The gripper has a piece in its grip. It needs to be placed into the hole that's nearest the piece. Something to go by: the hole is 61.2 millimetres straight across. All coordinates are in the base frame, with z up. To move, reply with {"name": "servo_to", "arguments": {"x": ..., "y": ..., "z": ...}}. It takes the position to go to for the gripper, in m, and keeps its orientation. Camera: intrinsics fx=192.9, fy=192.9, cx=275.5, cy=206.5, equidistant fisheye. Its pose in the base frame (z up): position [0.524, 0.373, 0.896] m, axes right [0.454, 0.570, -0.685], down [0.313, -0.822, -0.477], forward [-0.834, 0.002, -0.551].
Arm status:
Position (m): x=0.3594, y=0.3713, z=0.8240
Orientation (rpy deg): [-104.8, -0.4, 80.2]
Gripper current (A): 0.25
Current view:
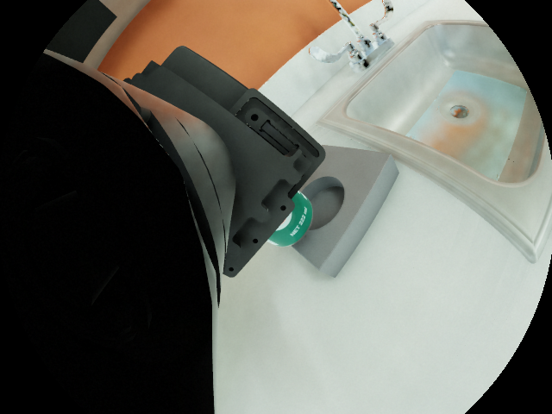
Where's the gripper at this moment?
x=0.3594, y=0.3713, z=0.8240
